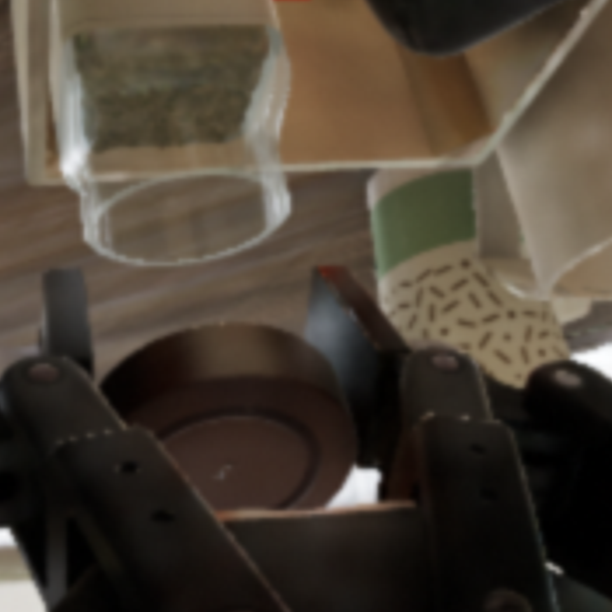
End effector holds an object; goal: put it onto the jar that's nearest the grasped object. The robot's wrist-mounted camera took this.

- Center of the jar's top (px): (188, 221)
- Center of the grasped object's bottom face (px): (214, 419)
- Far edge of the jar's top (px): (194, 262)
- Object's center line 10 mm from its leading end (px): (223, 464)
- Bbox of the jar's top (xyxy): [86, 169, 290, 265]
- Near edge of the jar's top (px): (179, 172)
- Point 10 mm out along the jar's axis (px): (196, 271)
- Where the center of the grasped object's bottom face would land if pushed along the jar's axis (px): (183, 221)
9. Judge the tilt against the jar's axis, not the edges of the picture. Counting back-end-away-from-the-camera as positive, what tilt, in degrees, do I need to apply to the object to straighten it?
29 degrees
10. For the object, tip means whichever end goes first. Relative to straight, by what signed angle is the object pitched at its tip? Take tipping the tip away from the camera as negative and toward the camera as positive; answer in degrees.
-29°
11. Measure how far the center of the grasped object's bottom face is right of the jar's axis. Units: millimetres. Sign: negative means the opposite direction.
-0.8
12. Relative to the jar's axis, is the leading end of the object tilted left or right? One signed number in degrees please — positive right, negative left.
-2
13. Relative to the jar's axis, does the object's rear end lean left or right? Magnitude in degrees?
2° right
